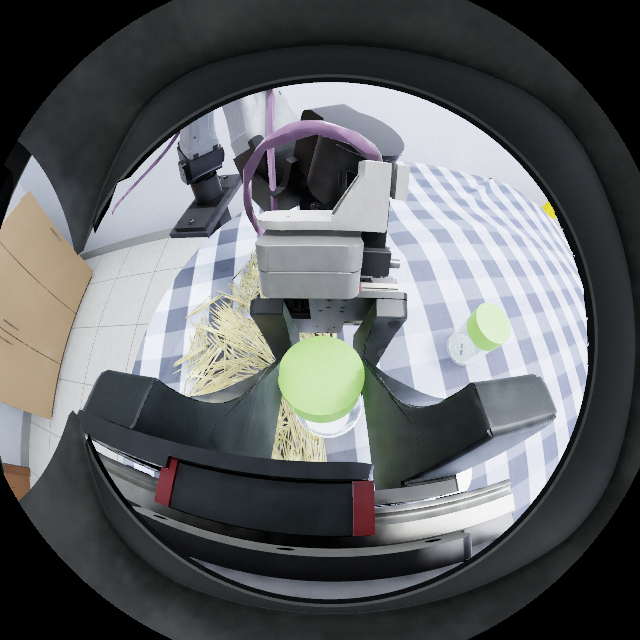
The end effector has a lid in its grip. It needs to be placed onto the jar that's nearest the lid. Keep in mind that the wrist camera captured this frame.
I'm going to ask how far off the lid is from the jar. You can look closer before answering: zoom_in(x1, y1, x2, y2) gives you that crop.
zoom_in(240, 300, 420, 480)
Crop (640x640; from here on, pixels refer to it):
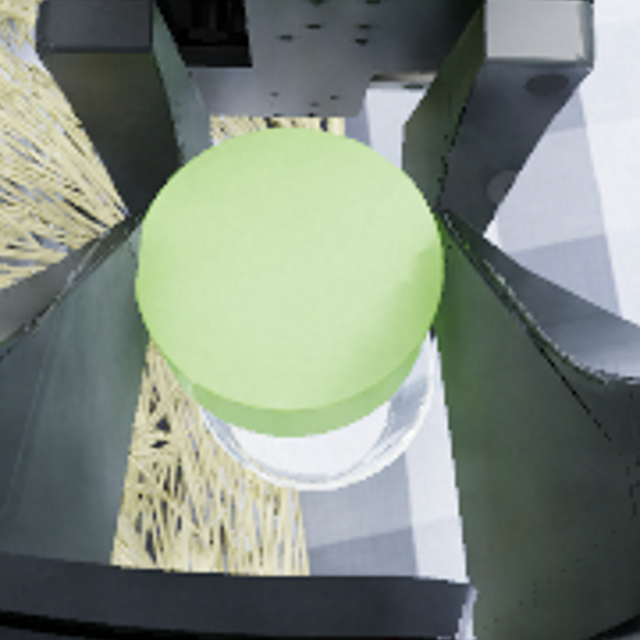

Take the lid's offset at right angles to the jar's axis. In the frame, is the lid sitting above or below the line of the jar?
Above

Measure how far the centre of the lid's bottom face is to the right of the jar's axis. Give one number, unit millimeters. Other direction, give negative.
-4.4

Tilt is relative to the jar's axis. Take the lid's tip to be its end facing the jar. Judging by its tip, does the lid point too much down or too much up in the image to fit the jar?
down

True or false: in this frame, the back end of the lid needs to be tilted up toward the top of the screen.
False
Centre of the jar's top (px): x=314, y=360
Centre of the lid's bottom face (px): x=291, y=304
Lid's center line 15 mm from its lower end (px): x=289, y=274
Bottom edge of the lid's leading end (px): x=291, y=438
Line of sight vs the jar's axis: 9 deg
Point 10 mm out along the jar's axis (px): x=316, y=351
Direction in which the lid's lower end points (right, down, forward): [0.04, 0.58, 0.81]
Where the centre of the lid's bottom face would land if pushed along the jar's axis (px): x=291, y=315
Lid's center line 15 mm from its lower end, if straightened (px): x=292, y=285
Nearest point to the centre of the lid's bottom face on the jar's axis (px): x=316, y=351
